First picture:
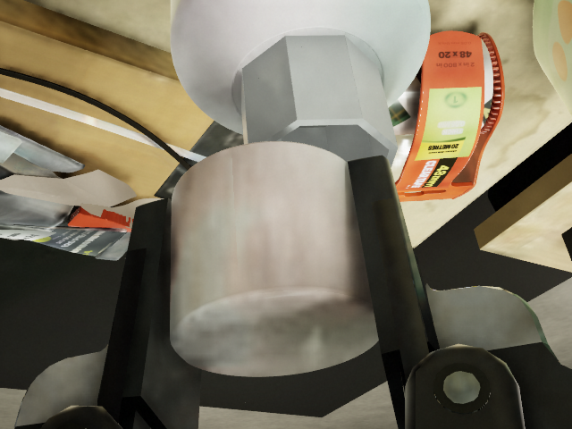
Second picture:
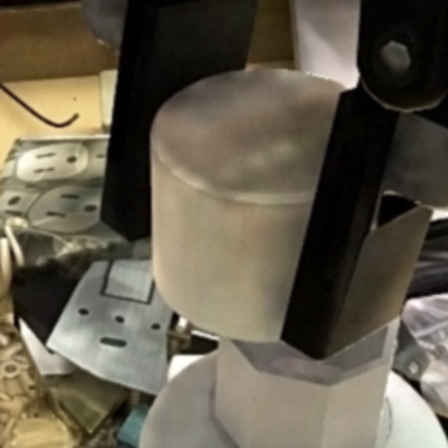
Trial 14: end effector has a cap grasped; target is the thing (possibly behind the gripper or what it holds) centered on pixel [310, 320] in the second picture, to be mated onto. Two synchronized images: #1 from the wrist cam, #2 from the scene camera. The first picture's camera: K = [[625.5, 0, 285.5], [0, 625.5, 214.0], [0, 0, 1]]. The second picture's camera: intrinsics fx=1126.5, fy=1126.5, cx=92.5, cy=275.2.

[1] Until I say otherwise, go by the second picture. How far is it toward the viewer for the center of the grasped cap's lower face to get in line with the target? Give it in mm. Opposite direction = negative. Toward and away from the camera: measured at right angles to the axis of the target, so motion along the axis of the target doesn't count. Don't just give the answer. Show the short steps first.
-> The second picture: leading end at [260, 269], target at [310, 320]
The first picture: leading end at [267, 201], target at [321, 169]
Let g be the gap along the axis, d the offset away from the second picture's camera, and s the offset to the right in the second picture
s ≈ -8.2 mm
In the second picture it looks 6.7 mm out along the axis: 0.74 g + 0.68 d + 0.02 s = 6.7
In the first picture it looks 3.9 mm out along the axis: 0.8 g - 0.46 d - 0.39 s = 3.9
Solving: g = 4.1 mm, d = 5.6 mm
So: 5.6
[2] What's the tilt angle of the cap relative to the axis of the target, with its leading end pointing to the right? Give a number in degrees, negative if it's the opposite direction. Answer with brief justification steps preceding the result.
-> Leading end at [260, 269]
20 mm back along its center line: [267, 160]
If it were straight, that would be at [269, 160]
The difference has a component of 2.3 px to the left
At about 7.24 px/mm, that's 2.3 / 7.24 = 0.3 mm
Its rear end leans asin(0.3 / 20) = 1° that way, so its leading end points to the right
So: 1
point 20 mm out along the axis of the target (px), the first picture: [337, 270]
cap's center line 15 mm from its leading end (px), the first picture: [274, 279]
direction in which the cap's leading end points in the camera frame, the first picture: [-0.09, -0.83, 0.54]
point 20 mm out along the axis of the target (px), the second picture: [324, 213]
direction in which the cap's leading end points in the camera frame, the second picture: [0.05, 0.76, 0.65]
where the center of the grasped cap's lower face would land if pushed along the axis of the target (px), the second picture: [258, 289]
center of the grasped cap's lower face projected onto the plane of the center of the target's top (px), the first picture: [265, 182]
